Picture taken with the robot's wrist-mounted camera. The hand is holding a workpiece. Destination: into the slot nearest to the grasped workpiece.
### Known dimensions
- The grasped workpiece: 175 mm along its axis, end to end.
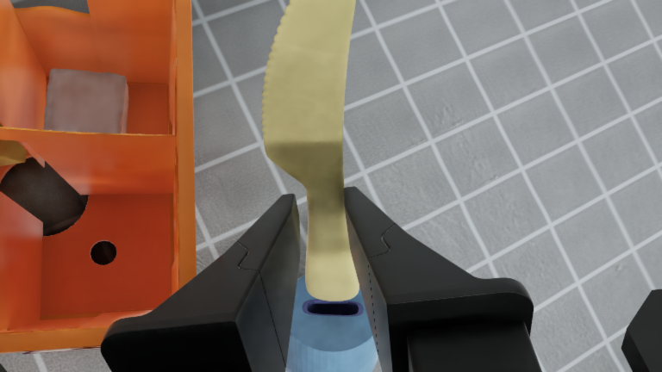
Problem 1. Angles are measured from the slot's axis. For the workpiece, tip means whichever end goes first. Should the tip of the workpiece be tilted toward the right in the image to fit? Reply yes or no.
no
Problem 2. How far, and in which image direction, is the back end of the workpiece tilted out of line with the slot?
3° to the left
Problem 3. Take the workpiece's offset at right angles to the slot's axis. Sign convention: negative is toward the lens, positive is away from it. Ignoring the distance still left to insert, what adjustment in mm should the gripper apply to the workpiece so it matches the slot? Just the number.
5
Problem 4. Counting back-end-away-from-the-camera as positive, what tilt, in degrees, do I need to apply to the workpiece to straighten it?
15 degrees
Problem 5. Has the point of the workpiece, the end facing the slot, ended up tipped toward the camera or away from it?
Away from it
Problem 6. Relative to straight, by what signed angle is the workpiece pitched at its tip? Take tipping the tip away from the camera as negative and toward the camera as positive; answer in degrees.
-15°
